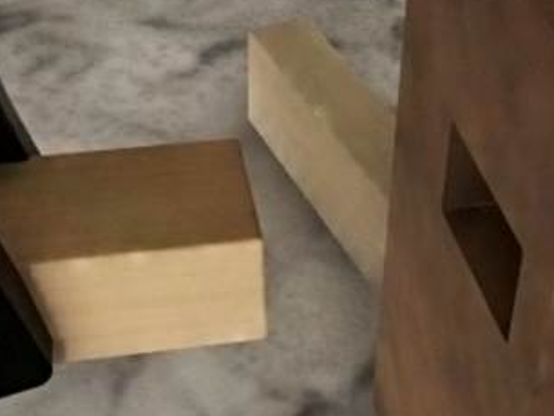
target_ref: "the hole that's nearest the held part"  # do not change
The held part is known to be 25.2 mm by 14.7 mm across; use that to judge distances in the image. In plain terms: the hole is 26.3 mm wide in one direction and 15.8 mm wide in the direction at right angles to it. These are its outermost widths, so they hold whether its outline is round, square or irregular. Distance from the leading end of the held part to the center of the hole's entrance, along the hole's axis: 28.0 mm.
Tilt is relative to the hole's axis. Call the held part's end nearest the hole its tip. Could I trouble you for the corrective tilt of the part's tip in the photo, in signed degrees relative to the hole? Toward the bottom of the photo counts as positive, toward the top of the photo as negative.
-2°
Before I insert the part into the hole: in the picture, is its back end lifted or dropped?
Lifted
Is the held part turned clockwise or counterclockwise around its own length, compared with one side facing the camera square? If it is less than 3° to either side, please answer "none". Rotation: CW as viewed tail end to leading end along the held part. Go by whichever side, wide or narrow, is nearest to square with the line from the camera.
Clockwise
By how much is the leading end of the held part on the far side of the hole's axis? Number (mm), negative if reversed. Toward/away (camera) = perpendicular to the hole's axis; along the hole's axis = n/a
6
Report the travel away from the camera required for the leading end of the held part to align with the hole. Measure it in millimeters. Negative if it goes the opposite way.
-6
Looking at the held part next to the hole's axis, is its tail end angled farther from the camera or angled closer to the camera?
Farther
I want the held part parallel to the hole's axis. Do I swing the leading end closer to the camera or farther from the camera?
Farther
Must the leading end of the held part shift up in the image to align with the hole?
No
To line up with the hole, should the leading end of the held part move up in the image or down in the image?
Down
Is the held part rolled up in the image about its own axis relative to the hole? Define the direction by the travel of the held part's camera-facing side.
Yes
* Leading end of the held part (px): [253, 233]
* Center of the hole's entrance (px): [478, 228]
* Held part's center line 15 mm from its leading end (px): [133, 246]
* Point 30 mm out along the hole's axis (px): [247, 262]
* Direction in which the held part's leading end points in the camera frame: [0.98, -0.09, 0.18]
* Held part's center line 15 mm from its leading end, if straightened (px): [134, 250]
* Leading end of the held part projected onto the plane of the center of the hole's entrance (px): [460, 204]
